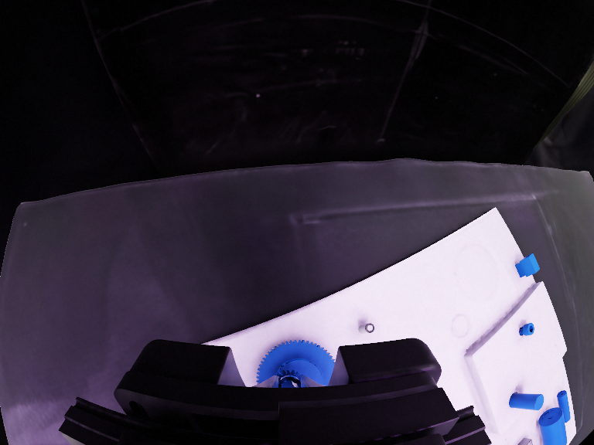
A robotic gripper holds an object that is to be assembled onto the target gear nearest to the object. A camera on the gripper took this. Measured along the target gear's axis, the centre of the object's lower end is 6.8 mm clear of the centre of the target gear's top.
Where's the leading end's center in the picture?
(289, 384)
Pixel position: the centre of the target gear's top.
(299, 381)
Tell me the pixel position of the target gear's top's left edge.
(275, 381)
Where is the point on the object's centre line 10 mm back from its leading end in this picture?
(289, 386)
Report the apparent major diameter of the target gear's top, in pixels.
47
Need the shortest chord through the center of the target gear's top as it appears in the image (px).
44
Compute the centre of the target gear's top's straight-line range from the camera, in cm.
19.3 cm
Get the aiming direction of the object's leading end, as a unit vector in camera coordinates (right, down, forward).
[-0.04, 0.48, 0.88]
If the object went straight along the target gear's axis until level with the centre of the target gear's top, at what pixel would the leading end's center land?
(288, 383)
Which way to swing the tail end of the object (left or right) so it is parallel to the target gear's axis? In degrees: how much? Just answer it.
1° right
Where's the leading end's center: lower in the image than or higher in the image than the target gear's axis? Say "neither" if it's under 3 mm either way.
neither
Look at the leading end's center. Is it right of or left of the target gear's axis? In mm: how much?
7.4 mm left
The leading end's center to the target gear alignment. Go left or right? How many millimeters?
7.4 mm right
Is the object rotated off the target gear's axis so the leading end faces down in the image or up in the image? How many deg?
3° down
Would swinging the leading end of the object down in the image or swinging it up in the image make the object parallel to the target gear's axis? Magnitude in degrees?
3° up
